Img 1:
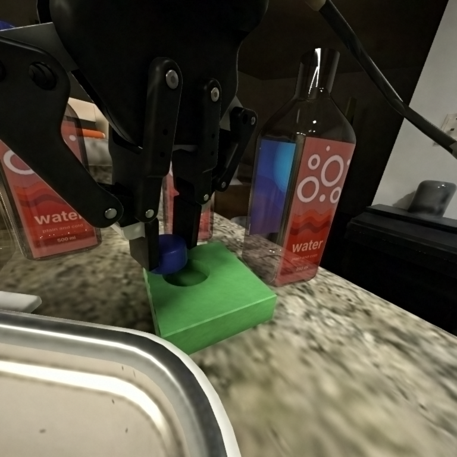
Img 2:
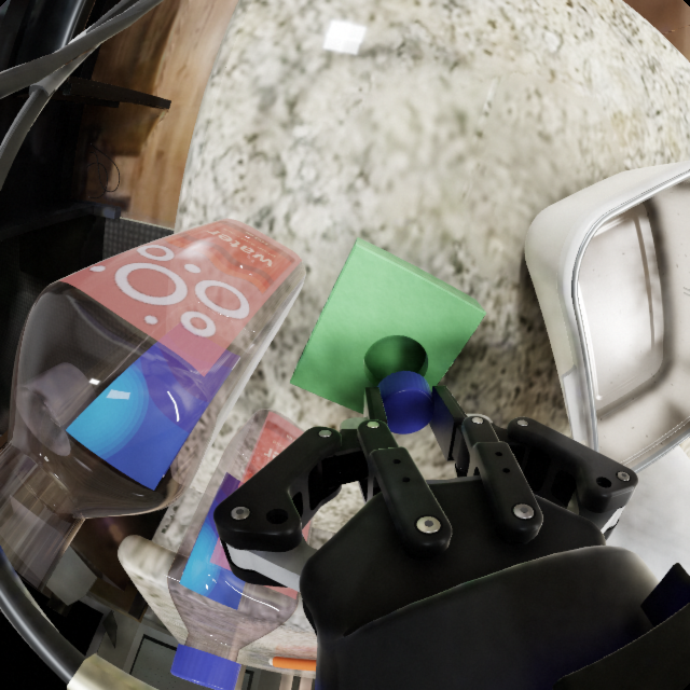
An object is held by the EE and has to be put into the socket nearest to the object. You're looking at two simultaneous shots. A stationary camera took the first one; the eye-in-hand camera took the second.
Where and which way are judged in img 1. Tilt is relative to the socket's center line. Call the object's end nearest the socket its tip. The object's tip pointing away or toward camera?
away
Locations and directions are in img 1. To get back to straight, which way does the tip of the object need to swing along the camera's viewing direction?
Toward the camera
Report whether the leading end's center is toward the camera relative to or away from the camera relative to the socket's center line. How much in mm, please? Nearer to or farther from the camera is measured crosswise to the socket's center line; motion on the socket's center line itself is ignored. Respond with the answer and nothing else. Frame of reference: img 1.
Away, 10.3 mm
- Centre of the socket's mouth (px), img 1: (186, 271)
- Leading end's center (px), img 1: (166, 261)
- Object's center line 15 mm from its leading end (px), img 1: (165, 244)
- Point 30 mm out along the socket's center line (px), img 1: (186, 234)
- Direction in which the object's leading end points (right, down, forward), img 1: [-0.06, 0.90, 0.43]
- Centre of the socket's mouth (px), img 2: (395, 364)
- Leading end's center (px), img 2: (402, 395)
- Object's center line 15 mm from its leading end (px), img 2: (406, 411)
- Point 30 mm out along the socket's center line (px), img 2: (399, 398)
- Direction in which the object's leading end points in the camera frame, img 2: [0.01, -0.43, 0.90]
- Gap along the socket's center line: 3.4 mm
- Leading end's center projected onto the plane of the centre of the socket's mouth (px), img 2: (402, 391)
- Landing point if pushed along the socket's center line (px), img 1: (166, 265)
